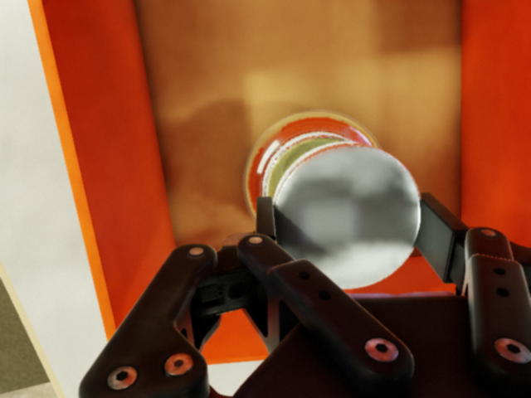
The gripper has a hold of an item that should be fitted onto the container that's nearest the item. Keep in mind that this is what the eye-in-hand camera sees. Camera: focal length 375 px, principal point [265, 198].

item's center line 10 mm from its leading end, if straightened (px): [346, 218]
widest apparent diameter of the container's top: 117 px
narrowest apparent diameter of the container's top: 112 px
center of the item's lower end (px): [342, 212]
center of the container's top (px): [321, 193]

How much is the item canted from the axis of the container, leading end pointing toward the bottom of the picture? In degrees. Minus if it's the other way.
2

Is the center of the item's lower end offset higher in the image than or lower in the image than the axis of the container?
lower

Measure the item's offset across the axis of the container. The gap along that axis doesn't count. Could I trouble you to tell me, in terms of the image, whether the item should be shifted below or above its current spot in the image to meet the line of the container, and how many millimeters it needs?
Above, 4.1 mm
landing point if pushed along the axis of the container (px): [334, 201]
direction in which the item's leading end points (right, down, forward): [0.01, -0.19, 0.98]

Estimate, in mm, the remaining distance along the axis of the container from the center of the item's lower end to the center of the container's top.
Can't tell exactly from nearly end-on: roughly 15 to 35 mm. A side view would settle it.
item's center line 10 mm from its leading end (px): [346, 217]
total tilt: 2°
